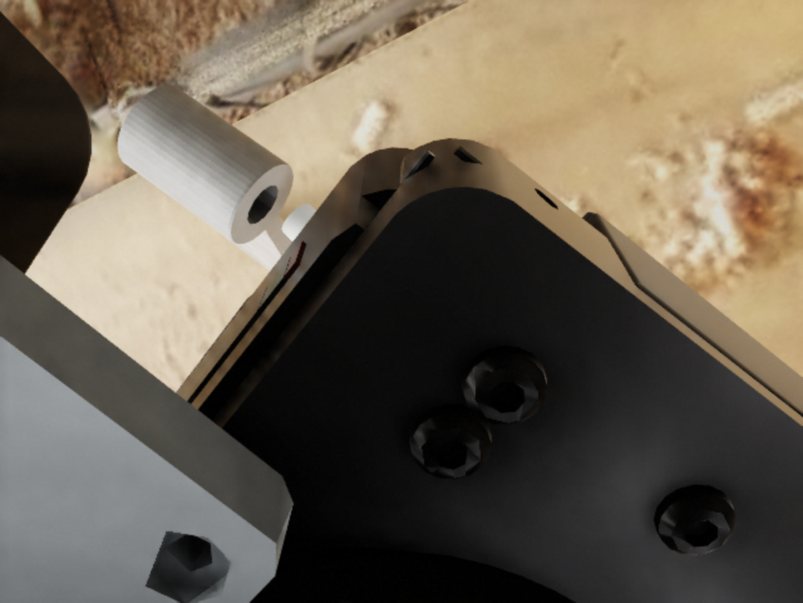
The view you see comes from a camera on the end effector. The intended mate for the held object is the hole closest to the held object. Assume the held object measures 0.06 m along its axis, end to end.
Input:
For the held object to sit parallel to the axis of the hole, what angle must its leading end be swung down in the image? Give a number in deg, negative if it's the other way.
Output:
10

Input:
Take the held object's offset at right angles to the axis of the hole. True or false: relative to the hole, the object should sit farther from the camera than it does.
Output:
False

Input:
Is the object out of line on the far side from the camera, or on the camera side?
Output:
On the far side from the camera, 5 mm.

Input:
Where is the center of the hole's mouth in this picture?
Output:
x=263, y=204

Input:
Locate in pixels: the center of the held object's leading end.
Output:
x=296, y=218

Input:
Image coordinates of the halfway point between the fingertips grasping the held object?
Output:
x=396, y=318

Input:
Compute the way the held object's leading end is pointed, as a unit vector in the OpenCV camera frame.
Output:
[-0.69, -0.69, 0.21]

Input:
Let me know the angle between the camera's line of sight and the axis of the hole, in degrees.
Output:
67

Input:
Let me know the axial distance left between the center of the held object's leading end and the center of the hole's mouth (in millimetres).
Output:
6

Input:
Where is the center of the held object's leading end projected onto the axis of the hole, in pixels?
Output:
x=284, y=220

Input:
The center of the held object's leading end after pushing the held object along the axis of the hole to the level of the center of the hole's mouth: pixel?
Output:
x=275, y=203
